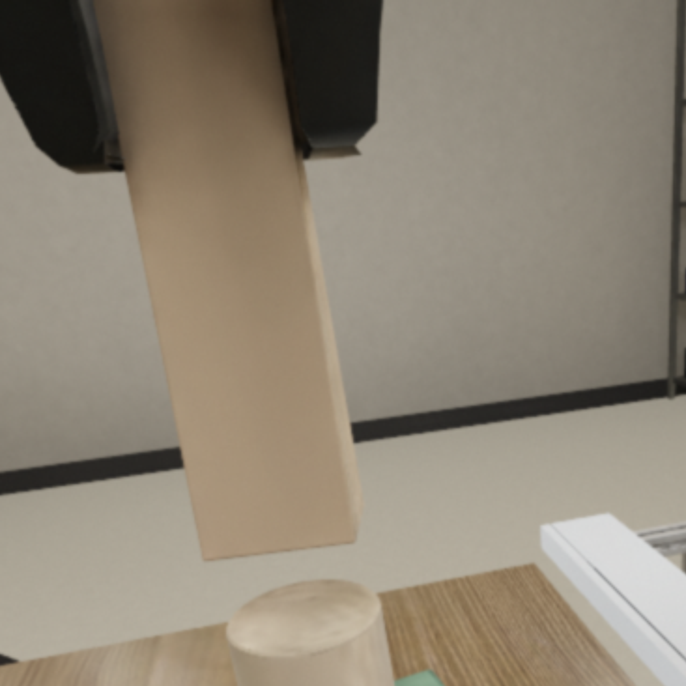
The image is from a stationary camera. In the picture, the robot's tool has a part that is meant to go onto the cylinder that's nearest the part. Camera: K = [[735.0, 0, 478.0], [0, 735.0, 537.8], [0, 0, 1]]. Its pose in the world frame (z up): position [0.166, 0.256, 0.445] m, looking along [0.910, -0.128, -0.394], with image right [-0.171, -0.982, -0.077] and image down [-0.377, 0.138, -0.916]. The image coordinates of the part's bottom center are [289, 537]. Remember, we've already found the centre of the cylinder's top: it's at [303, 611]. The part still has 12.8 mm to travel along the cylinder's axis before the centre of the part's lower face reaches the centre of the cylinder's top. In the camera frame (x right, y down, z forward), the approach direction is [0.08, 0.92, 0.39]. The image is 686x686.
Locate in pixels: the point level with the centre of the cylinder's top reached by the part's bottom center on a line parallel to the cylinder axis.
[301, 596]

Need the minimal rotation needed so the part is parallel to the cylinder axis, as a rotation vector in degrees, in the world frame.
[1, -6, 0]

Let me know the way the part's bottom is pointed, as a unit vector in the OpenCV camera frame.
[0.11, 0.95, 0.30]

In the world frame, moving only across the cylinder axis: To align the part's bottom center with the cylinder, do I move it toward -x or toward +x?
-x

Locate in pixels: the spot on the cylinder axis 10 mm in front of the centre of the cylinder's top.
[294, 564]

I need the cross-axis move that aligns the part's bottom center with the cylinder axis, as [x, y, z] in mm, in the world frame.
[-6.6, -0.8, 0.0]

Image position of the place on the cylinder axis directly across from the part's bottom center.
[291, 550]

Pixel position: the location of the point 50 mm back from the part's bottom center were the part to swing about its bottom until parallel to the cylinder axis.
[235, 258]

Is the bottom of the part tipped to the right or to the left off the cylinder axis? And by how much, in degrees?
0°

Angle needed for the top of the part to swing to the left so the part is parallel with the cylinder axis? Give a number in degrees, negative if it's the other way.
0

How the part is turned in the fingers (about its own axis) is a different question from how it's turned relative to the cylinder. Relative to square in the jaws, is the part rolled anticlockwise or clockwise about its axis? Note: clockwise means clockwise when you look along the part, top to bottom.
Clockwise

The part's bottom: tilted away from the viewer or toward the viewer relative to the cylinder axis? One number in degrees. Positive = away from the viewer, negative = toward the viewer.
-6

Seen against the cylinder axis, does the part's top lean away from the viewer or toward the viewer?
Away

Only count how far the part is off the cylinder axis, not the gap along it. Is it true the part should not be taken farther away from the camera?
Yes

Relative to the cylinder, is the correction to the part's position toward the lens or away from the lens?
Toward the lens

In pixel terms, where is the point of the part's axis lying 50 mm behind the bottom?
[234, 259]
